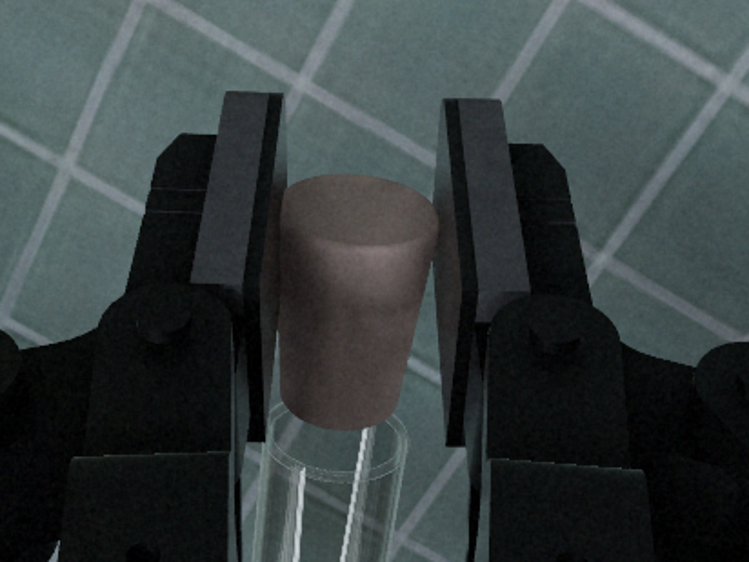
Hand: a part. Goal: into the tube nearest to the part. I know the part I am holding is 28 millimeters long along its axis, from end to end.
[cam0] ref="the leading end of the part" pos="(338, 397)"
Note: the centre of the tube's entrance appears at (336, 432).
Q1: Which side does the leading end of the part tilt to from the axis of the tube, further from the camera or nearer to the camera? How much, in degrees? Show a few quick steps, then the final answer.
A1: Leading end at (338, 397)
20 mm back along its center line: (352, 263)
If it were straight, that would be at (356, 260)
The difference has a component of 3.5 px nearer to the camera
At about 3.66 px/mm, that's 3.5 / 3.66 = 1.0 mm
Its rear end leans asin(1.0 / 20) = 3° that way, so its leading end points further from the camera
Answer: Further, 3 degrees
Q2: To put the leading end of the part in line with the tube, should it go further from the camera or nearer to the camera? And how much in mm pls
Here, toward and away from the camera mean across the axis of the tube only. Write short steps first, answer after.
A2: Leading end at (338, 397), tube at (336, 432)
Gap along the axis ≈ 4.3 mm
Pushed straight in, it lands at (335, 424)
Its miss has a component of 7.3 px further from the camera
Scale that way ≈ 4.24 px/mm
Offset = 7.3 / 4.24 = 1.7 mm
Answer: Nearer, 1.7 mm
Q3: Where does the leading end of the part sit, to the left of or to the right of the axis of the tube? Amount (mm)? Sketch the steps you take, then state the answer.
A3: Leading end at (338, 397), tube at (336, 432)
Gap along the axis ≈ 4.3 mm
Pushed straight in, it lands at (335, 424)
Its miss has a component of 1.7 px to the left
Scale that way ≈ 7.61 px/mm
Offset = 1.7 / 7.61 = 0.2 mm
Answer: Left, 0.2 mm
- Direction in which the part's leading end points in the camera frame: [-0.11, 0.82, 0.57]
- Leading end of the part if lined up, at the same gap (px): (339, 404)
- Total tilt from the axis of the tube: 3 degrees
